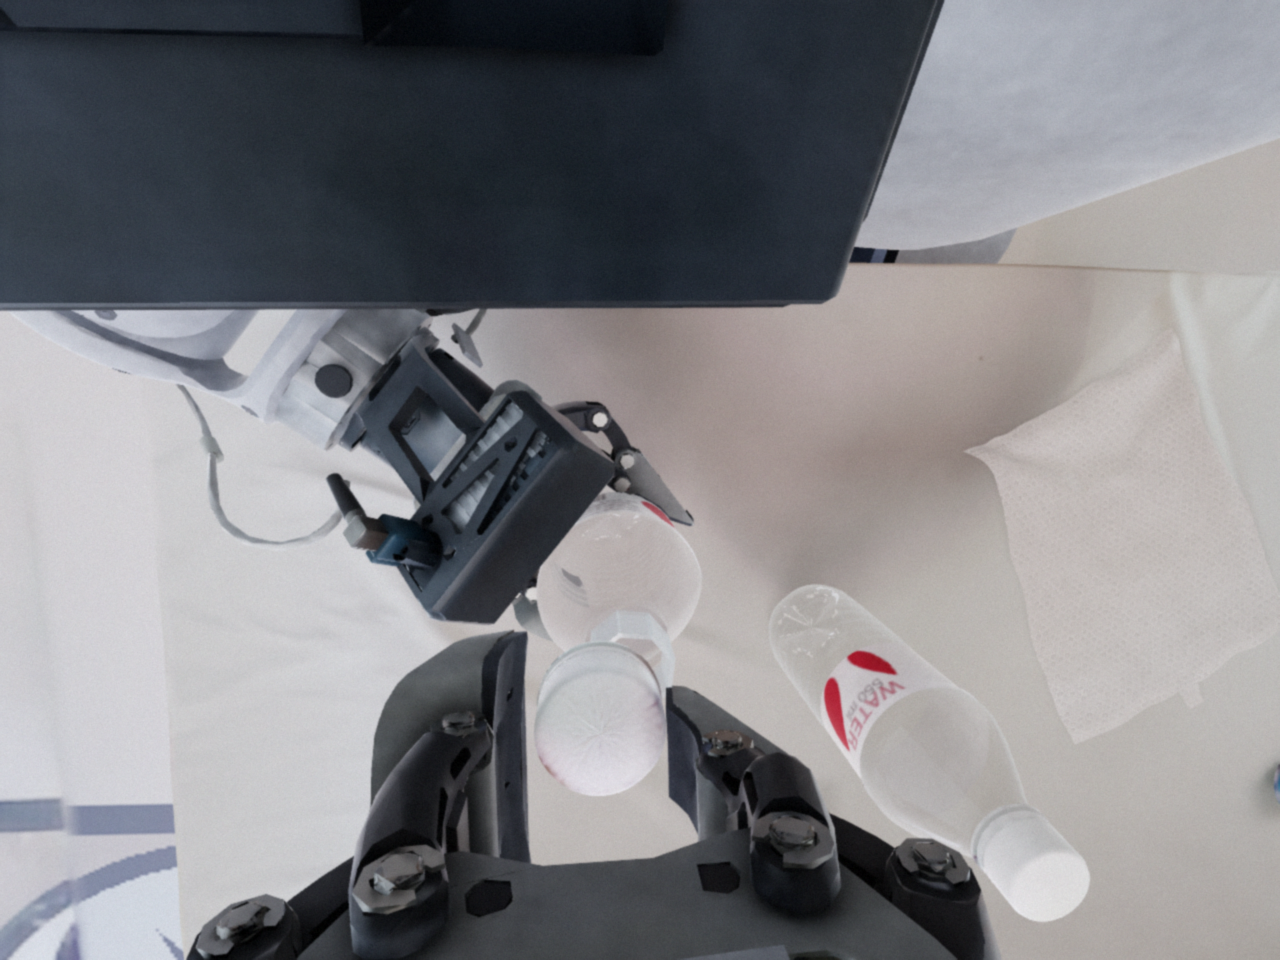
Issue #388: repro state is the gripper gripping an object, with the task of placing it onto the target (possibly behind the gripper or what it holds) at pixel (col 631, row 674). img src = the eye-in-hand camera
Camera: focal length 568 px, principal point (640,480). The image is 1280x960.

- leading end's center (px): (599,701)
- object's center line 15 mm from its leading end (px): (600,727)
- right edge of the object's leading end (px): (661,694)
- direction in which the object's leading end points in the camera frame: [-0.08, -0.04, 1.00]
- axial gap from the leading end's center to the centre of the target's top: 16.7 mm
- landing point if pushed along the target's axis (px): (599,670)
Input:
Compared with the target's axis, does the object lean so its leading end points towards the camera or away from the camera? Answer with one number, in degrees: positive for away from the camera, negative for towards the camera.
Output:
8
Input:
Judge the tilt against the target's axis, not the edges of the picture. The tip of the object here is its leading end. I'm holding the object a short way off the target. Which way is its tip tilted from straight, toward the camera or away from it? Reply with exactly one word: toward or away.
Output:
away
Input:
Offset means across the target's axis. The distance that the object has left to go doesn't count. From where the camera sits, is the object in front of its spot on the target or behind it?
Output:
in front
